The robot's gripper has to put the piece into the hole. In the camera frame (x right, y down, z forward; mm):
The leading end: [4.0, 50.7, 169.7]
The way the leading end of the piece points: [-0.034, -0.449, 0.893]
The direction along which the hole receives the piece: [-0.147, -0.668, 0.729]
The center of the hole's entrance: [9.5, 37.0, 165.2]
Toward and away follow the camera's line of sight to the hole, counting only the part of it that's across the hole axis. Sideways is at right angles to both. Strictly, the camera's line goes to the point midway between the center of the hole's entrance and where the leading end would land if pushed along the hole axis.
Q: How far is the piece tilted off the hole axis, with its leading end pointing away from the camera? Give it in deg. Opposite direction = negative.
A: 17
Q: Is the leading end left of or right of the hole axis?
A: Left
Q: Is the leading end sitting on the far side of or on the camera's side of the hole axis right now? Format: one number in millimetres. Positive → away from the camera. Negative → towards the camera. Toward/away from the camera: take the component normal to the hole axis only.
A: 12.0
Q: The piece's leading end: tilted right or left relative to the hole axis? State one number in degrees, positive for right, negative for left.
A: 4
